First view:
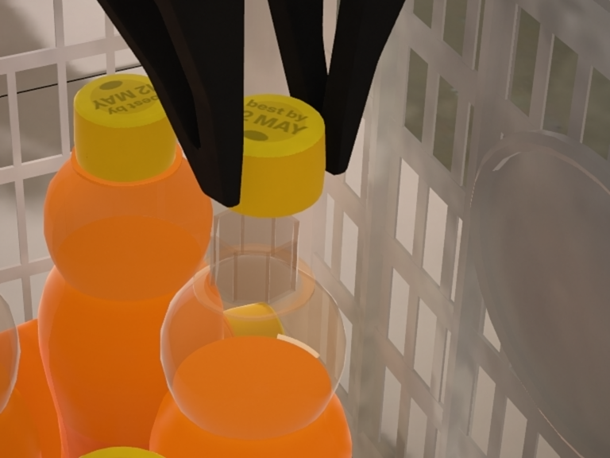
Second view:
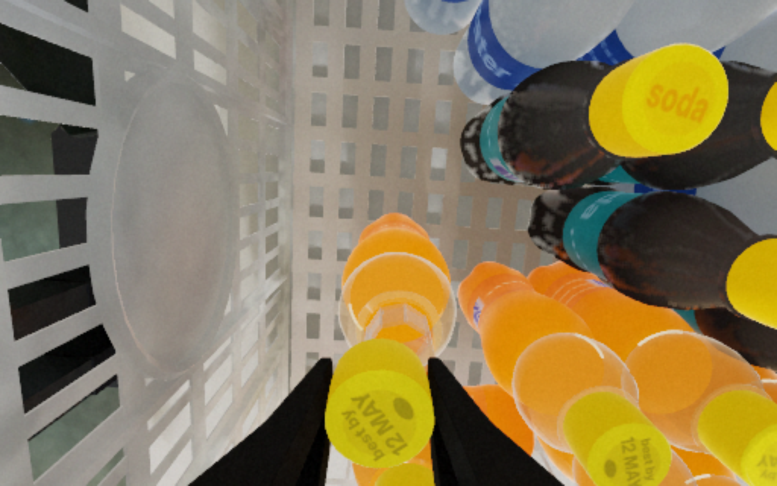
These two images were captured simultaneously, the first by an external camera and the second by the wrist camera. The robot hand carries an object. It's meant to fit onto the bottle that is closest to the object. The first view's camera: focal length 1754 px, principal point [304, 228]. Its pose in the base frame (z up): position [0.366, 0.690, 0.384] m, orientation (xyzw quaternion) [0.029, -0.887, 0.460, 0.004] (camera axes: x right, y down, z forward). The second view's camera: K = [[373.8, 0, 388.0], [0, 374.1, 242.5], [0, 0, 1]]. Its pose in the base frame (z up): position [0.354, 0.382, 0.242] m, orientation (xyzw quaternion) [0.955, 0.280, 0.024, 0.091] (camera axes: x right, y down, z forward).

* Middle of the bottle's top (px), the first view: [255, 228]
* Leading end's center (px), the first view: [267, 185]
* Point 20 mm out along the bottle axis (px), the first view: [256, 160]
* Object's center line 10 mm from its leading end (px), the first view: [267, 152]
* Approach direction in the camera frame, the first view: [-0.03, 0.82, 0.58]
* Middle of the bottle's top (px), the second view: [399, 353]
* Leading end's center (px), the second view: [379, 381]
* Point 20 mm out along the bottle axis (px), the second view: [401, 390]
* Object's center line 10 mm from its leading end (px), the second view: [379, 402]
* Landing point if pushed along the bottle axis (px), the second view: [380, 367]
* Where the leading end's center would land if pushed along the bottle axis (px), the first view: [267, 212]
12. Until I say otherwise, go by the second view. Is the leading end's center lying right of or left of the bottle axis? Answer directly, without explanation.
Left
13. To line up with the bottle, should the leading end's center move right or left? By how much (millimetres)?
6.1 mm right
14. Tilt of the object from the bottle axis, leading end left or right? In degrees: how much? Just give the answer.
2° left
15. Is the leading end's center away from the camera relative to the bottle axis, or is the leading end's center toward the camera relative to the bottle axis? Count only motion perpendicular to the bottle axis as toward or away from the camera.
Away
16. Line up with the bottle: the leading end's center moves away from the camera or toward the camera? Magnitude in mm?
4.9 mm toward
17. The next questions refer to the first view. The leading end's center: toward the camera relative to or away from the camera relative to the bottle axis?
Away
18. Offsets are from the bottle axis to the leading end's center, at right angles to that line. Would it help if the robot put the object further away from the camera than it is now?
No
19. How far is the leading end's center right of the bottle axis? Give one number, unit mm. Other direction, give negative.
2.9
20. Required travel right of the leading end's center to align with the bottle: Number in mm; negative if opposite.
-2.9
